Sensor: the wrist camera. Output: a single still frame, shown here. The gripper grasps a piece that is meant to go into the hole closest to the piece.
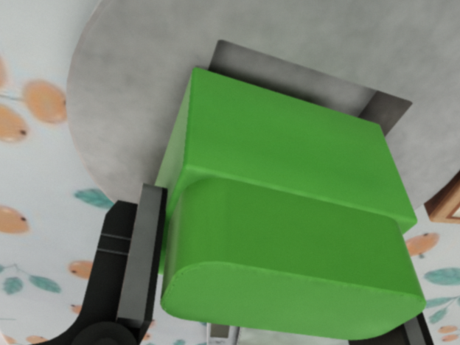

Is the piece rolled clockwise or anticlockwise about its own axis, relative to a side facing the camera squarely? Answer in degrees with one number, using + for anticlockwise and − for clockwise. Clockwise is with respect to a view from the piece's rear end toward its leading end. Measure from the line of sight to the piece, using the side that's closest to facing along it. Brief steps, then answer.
Across its leading end, its midline runs from [167, 144] to [330, 184]
Square to the camera, that would run from [167, 171] to [342, 159]
So it's rolled about 25° clockwise
Final answer: -25

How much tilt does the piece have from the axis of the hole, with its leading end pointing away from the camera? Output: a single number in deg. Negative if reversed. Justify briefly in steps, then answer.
If it were straight, the piece would be seen about 45° from end-on
It's seen about 46° from end-on
Its rear end leans 46 - 45 = 1° further from the camera, so its leading end points nearer to the camera
Final answer: -1

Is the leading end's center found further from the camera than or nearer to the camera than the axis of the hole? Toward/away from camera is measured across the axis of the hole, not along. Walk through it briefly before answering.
Leading end at [254, 165], hole at [278, 149]
Gap along the axis ≈ 3.4 mm
Pushed straight in, it lands at [253, 159]
Its miss has a component of 6.9 px further from the camera
Scale that way ≈ 2.03 px/mm
Offset = 6.9 / 2.03 = 3.4 mm
Final answer: Further

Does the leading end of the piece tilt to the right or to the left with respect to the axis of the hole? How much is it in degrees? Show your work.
Leading end at [254, 165]
50 mm back along its center line: [263, 299]
If it were straight, that would be at [262, 298]
The difference has a component of 0.4 px to the right
At about 3.72 px/mm, that's 0.4 / 3.72 = 0.1 mm
Its rear end leans asin(0.1 / 50) = 0° that way
Final answer: 0 degrees

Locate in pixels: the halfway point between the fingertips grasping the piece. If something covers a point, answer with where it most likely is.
[262, 232]

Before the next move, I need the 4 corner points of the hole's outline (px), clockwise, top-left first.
[218, 38], [413, 102], [315, 220], [167, 188]

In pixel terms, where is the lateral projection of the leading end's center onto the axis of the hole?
[278, 156]

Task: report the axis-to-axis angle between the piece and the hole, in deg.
1
